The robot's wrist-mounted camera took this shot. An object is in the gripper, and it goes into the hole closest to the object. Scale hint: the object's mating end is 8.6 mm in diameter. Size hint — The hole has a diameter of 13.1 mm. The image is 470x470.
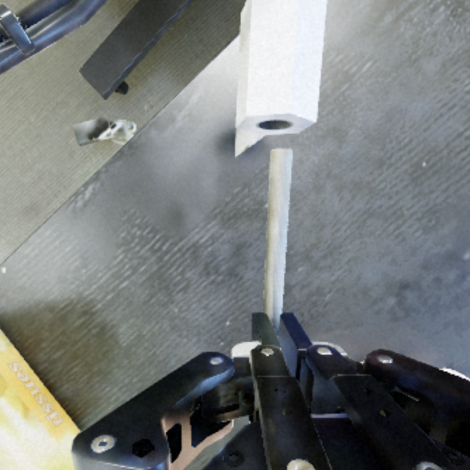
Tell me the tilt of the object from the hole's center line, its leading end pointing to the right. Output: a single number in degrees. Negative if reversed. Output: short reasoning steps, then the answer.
Leading end at (281, 149)
50 mm back along its center line: (274, 270)
If it were straight, that would be at (272, 274)
The difference has a component of 1.9 px to the right
At about 2.34 px/mm, that's 1.9 / 2.34 = 0.8 mm
Its rear end leans asin(0.8 / 50) = 1° that way, so its leading end points to the left
Answer: -1
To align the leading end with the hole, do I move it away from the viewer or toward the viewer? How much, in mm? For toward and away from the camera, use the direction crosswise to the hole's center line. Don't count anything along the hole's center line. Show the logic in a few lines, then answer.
Leading end at (281, 149), hole at (274, 125)
Gap along the axis ≈ 10.2 mm
Pushed straight in, it lands at (283, 121)
Its miss has a component of 3.5 px toward the viewer
Scale that way ≈ 0.75 px/mm
Offset = 3.5 / 0.75 = 4.7 mm
Answer: away, 4.7 mm
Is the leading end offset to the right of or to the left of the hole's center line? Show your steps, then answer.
Leading end at (281, 149), hole at (274, 125)
Gap along the axis ≈ 10.2 mm
Pushed straight in, it lands at (283, 121)
Its miss has a component of 8.8 px to the right
Scale that way ≈ 2.55 px/mm
Offset = 8.8 / 2.55 = 3.5 mm
Answer: right
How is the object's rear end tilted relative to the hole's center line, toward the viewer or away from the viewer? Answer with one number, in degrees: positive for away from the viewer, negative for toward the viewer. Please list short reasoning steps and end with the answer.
If it were straight, the object would be seen about 78° from end-on
It's seen about 87° from end-on
Its rear end leans 87 - 78 = 9° away from the viewer, so its leading end points toward the viewer
Answer: +9
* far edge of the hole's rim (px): (274, 129)
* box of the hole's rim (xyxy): [258, 120, 290, 129]
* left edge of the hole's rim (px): (258, 125)
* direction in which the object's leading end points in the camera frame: [-0.01, -0.94, -0.35]
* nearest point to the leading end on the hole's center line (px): (272, 151)
